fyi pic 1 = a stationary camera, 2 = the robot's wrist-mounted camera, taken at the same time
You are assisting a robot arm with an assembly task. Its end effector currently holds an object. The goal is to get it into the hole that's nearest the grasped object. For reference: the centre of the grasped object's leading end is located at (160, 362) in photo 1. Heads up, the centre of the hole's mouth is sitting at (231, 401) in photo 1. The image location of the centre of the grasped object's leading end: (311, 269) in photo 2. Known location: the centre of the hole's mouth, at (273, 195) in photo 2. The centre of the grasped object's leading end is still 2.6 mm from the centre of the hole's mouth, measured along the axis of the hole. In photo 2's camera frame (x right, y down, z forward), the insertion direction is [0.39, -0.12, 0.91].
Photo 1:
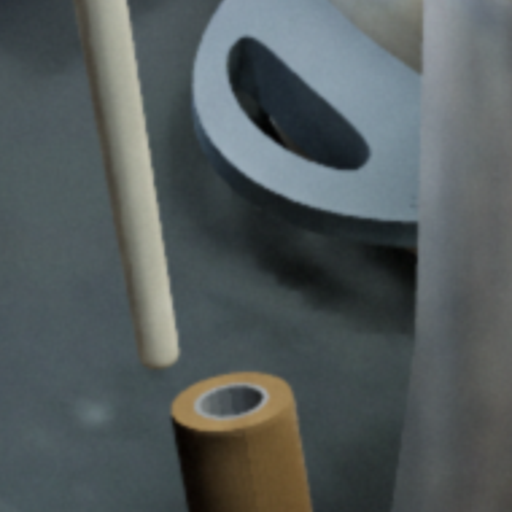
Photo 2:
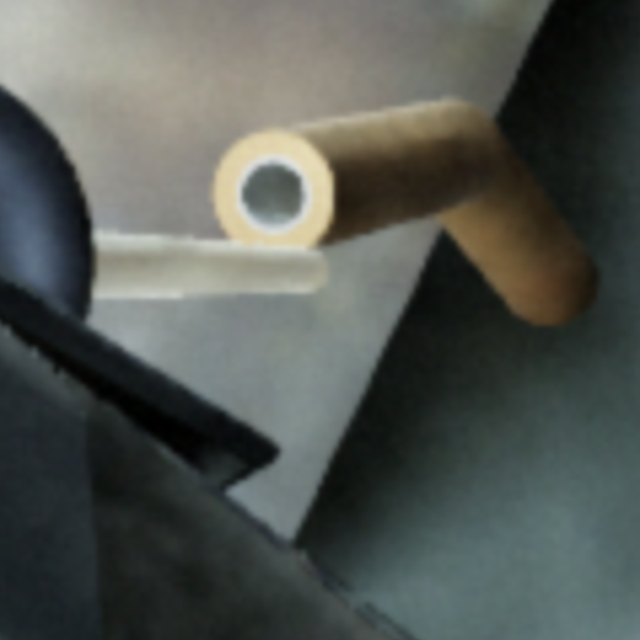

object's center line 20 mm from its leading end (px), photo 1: (127, 164)
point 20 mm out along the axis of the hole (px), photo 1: (195, 191)
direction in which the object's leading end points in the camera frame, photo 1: [0.14, 0.89, 0.43]
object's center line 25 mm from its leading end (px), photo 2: (210, 267)
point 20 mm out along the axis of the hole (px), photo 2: (188, 214)
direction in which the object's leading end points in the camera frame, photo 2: [0.38, -0.01, 0.93]
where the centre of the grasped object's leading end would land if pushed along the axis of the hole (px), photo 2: (321, 266)
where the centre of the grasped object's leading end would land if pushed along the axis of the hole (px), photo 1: (164, 388)

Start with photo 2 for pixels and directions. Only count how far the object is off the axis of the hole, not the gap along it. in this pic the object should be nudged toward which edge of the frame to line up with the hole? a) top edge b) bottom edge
a

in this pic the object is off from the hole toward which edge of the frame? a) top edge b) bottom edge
b

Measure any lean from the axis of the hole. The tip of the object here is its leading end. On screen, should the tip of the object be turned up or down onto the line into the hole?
up

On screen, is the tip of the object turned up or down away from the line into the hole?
down

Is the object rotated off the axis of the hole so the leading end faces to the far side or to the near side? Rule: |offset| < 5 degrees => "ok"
ok

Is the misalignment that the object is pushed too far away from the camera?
No

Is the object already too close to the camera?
Yes

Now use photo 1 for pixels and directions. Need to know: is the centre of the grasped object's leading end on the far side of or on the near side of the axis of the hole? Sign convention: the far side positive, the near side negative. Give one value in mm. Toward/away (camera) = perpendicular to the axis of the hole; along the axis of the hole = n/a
4.7

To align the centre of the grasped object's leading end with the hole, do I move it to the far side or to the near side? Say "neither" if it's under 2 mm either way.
near side

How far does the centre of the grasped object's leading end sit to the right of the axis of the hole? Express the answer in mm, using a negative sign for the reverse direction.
-5.6

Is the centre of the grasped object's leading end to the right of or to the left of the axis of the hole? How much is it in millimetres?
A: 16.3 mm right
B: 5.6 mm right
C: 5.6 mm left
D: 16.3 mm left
C

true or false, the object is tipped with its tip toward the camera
false

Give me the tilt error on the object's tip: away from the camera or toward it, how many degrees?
Away from the camera, 6°
